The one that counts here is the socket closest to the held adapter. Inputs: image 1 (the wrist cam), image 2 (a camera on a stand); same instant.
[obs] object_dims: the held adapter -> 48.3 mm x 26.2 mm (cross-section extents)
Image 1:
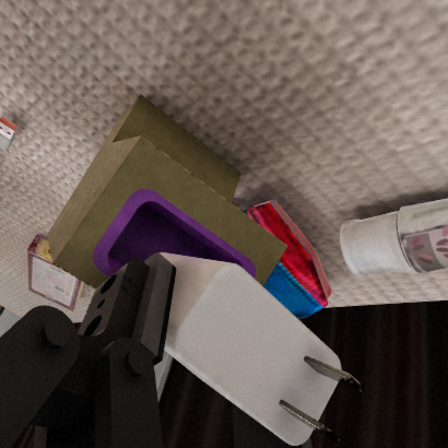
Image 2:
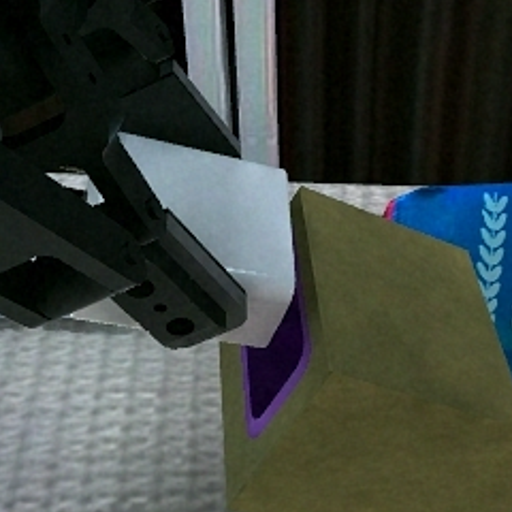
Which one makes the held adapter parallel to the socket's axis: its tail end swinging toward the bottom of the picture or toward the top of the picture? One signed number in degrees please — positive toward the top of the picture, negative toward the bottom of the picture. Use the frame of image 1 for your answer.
-8.0
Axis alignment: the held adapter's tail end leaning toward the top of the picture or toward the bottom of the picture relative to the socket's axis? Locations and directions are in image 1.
Up
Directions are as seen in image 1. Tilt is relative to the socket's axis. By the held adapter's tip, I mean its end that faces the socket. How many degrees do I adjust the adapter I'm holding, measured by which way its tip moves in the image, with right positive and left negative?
4.9°
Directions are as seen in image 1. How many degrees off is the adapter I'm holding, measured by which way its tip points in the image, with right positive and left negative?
-4.9°
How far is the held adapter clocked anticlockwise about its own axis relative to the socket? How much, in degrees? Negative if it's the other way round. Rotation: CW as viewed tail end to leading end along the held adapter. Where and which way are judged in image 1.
-7.3
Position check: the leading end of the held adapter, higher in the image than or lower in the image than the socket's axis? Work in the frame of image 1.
Lower
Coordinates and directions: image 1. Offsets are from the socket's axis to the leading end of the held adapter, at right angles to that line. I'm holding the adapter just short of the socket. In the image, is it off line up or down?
down
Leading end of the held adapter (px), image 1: [184, 317]
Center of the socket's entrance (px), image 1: [179, 265]
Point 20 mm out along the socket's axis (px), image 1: [199, 279]
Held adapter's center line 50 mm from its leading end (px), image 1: [267, 357]
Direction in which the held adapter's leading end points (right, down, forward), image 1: [-0.38, 0.09, 0.92]
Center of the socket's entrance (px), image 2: [271, 323]
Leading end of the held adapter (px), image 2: [275, 255]
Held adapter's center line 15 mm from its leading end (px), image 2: [221, 245]
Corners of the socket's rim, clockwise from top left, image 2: [288, 228], [306, 355], [252, 428], [242, 297]
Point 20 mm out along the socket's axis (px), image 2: [203, 302]
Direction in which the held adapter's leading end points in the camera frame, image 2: [0.89, 0.21, 0.40]
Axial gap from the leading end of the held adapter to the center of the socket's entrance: 5.5 mm
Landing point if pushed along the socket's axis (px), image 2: [293, 262]
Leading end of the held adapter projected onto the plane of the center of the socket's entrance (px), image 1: [179, 311]
